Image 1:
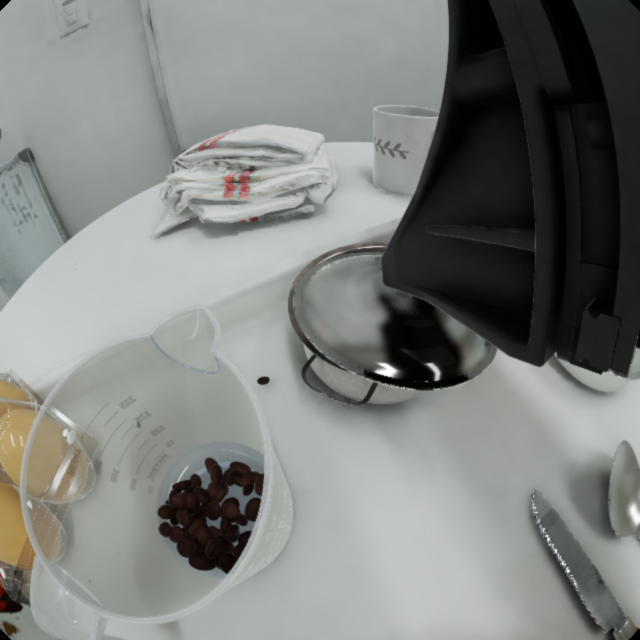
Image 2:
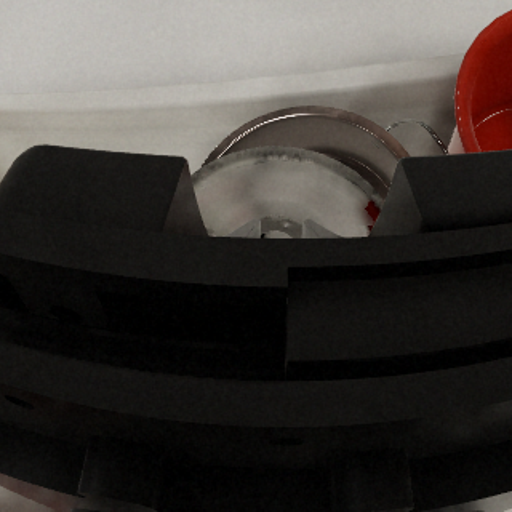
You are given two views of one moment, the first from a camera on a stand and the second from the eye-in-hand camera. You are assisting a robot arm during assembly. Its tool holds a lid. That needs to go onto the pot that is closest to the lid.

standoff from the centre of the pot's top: 15.2 mm
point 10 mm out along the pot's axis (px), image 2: [298, 209]
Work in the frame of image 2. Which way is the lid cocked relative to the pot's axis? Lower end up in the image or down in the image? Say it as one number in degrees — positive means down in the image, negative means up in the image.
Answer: 3
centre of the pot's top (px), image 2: [302, 215]
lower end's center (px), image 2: [274, 260]
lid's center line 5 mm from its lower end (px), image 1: [403, 295]
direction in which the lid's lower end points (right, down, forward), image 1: [-0.06, 0.76, 0.65]
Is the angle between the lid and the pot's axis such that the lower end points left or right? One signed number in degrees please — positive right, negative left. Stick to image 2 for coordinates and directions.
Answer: -10
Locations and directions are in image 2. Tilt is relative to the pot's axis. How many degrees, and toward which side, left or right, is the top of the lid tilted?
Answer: 10 degrees, right
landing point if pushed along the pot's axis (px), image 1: [396, 327]
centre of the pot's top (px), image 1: [383, 295]
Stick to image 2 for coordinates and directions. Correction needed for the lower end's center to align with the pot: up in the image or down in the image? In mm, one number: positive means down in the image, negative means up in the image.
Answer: -20.5
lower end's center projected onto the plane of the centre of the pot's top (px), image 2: [282, 266]
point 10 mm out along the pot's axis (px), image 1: [384, 281]
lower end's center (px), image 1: [400, 304]
